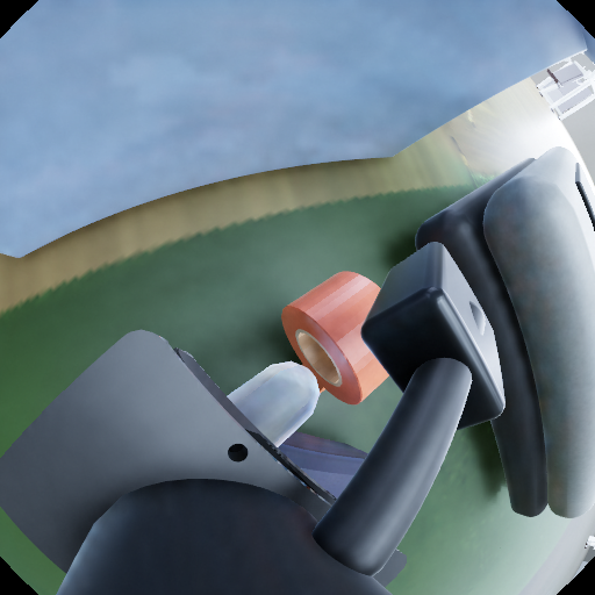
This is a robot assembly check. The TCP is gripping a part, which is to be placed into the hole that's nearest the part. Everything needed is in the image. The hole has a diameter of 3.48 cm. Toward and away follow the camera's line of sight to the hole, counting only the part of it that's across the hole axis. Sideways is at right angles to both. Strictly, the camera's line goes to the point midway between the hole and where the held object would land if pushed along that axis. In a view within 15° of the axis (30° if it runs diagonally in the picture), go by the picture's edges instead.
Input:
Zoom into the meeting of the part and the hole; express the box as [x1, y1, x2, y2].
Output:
[240, 320, 390, 470]
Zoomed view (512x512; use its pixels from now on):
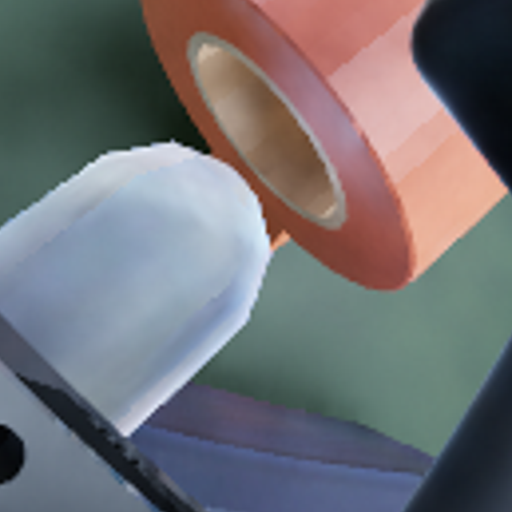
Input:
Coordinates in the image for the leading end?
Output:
[237, 184]
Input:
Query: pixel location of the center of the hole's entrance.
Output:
[263, 133]
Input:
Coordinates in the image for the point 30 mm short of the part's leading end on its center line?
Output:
[91, 306]
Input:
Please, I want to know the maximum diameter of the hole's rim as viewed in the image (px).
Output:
211 px
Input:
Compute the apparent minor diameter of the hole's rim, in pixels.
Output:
63 px
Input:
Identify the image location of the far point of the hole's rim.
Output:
[241, 151]
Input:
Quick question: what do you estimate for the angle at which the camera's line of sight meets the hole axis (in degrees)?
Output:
73°
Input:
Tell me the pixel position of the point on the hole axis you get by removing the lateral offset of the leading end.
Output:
[218, 167]
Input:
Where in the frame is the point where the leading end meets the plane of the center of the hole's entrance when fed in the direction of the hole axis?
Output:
[282, 149]
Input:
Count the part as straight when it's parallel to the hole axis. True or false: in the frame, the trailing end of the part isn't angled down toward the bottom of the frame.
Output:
False
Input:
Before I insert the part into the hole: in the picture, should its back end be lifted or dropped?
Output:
Lifted
